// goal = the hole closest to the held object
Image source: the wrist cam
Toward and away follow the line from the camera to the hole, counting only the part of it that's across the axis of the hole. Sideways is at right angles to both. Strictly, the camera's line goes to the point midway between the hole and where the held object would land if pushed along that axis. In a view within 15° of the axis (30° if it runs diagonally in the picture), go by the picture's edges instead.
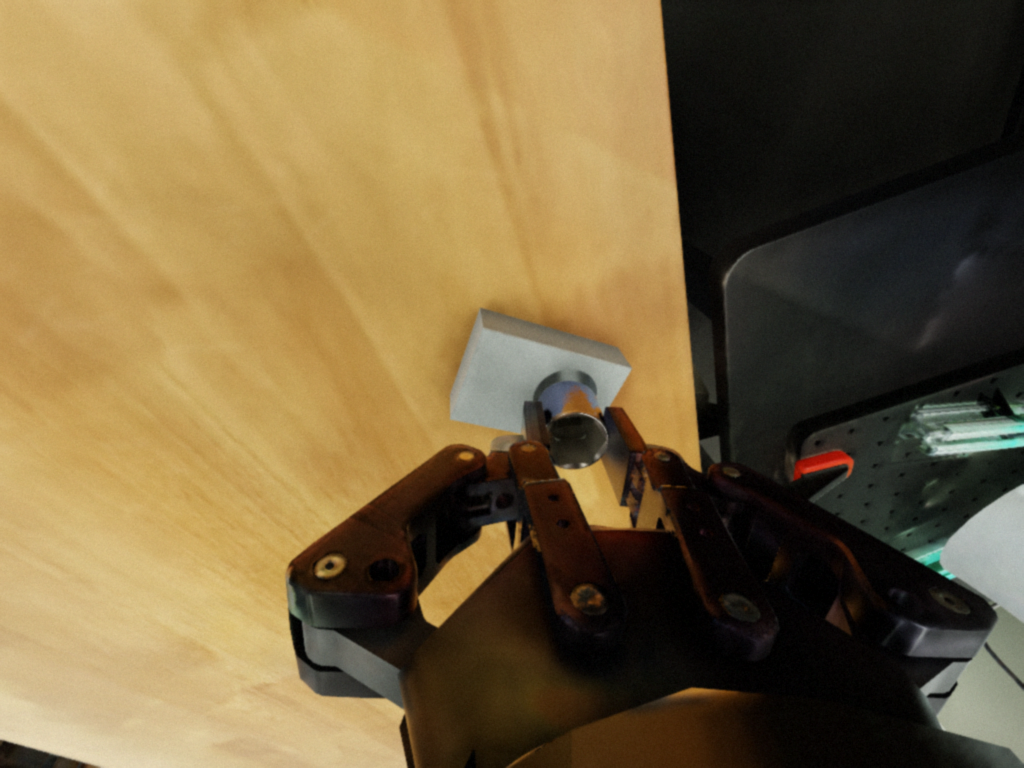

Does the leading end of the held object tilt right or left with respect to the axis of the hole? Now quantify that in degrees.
5° right
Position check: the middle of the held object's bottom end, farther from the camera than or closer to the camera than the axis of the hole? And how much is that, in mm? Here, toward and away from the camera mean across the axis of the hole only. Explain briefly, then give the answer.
Leading end at (566, 406), hole at (565, 397)
Gap along the axis ≈ 8.5 mm
Pushed straight in, it lands at (562, 395)
Its miss has a component of 2.9 px closer to the camera
Scale that way ≈ 1.7 px/mm
Offset = 2.9 / 1.7 = 1.7 mm
So: 1.7 mm closer
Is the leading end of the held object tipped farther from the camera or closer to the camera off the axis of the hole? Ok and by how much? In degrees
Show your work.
Leading end at (566, 406)
20 mm back along its center line: (571, 431)
If it were straight, that would be at (578, 435)
The difference has a component of 6.0 px closer to the camera
At about 1.82 px/mm, that's 6.0 / 1.82 = 3.3 mm
Its rear end leans asin(3.3 / 20) = 9° that way, so its leading end points farther from the camera
So: 9° farther
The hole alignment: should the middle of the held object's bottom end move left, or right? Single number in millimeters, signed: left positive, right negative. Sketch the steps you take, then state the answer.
Leading end at (566, 406), hole at (565, 397)
Gap along the axis ≈ 8.5 mm
Pushed straight in, it lands at (562, 395)
Its miss has a component of 1.8 px left
Scale that way ≈ 2.18 px/mm
Offset = 1.8 / 2.18 = 0.8 mm
So: -0.8
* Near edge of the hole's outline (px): (555, 372)
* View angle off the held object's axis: 31°
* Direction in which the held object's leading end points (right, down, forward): [0.01, -0.46, 0.89]
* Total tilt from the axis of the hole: 11°
